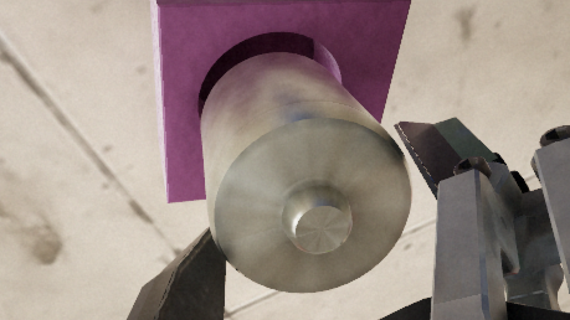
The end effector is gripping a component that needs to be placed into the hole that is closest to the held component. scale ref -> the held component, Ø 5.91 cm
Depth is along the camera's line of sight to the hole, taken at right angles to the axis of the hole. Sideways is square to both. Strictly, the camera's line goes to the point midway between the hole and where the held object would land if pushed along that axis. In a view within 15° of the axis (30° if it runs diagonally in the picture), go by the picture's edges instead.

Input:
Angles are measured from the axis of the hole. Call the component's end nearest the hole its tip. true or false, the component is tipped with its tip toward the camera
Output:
false

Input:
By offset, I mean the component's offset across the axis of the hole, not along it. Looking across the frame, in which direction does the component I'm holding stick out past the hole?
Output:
To the left.

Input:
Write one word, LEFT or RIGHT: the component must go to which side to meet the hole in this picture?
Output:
RIGHT
